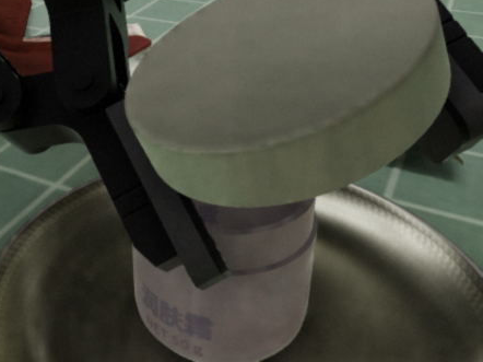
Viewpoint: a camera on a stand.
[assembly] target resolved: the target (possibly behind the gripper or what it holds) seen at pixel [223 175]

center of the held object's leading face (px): [284, 97]
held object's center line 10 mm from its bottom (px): [266, 51]
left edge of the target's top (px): [134, 169]
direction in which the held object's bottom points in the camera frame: [0.42, 0.77, 0.47]
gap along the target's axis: 37 mm
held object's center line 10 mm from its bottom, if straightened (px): [288, 44]
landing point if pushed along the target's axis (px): [271, 258]
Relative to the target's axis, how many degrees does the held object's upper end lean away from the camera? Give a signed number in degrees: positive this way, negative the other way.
-9
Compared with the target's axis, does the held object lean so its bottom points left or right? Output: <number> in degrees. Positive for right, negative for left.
21
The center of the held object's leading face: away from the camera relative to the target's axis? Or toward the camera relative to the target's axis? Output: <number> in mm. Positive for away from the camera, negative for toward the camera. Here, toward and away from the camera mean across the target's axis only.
-29
